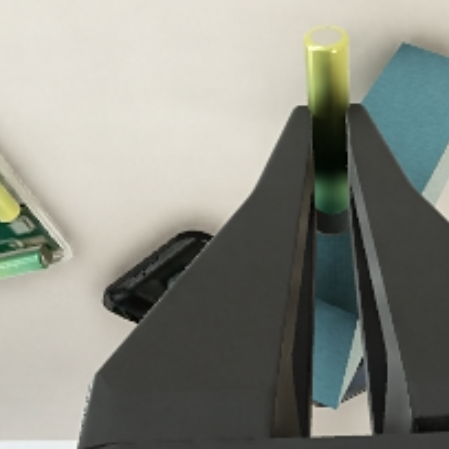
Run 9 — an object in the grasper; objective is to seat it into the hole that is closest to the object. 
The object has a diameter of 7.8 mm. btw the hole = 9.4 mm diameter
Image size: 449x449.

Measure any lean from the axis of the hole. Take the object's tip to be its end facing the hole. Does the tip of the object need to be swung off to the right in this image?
No.
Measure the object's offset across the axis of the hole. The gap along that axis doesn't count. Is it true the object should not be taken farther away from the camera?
No
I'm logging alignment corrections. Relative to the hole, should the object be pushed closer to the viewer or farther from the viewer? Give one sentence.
It should be pushed farther from the viewer.
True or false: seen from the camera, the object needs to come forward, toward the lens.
False
